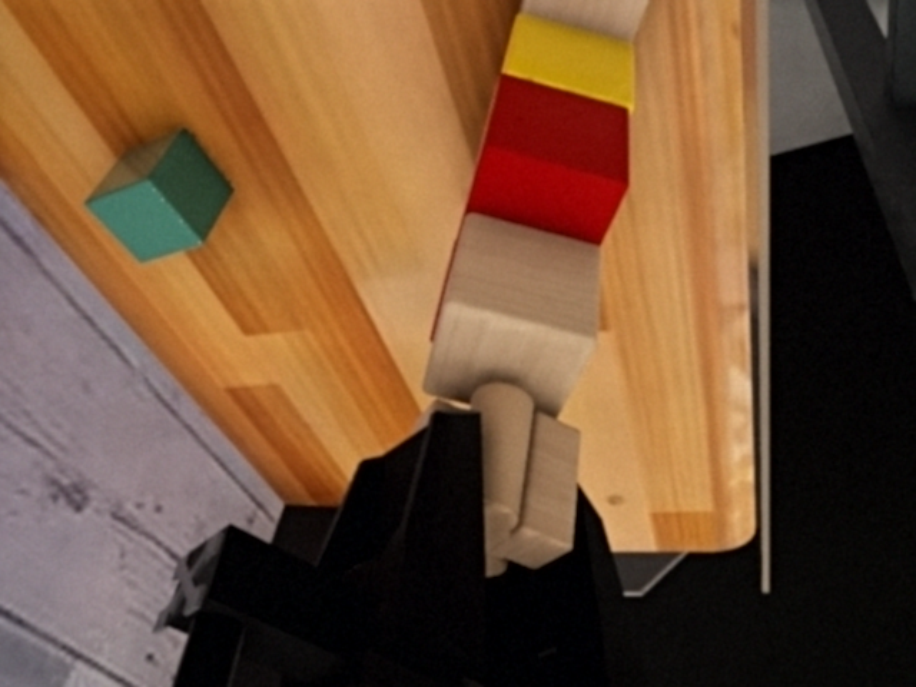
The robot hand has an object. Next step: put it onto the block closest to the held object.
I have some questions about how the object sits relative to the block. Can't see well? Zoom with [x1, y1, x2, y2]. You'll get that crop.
[350, 240, 690, 580]
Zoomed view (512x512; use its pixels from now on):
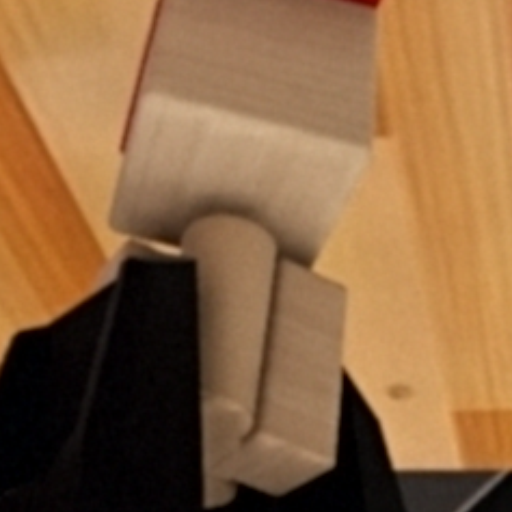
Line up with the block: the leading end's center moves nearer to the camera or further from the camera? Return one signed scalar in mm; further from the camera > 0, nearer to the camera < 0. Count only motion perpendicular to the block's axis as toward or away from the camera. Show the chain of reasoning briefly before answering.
Leading end at (221, 278), block at (230, 199)
Gap along the axis ≈ 3.3 mm
Pushed straight on, it lands at (224, 259)
Its miss has a component of 59.6 px further from the camera
Scale that way ≈ 4.56 px/mm
Offset = 59.6 / 4.56 = 13.1 mm
Answer: -13.1
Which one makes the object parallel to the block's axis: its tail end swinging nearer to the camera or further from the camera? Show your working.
Leading end at (221, 278)
10 mm back along its center line: (211, 340)
If it were straight, that would be at (213, 339)
The difference has a component of 1.1 px further from the camera
At about 4.11 px/mm, that's 1.1 / 4.11 = 0.3 mm
Its tail end leans asin(0.3 / 10) = 2° that way, so its leading end points nearer to the camera
Answer: Nearer
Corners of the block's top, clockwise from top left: (141, 98), (375, 157), (306, 285), (104, 236)
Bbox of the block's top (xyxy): [104, 98, 375, 285]
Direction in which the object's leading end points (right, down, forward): [0.17, -0.75, 0.63]
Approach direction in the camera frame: [0.15, -0.74, 0.66]
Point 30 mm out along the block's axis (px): (201, 403)
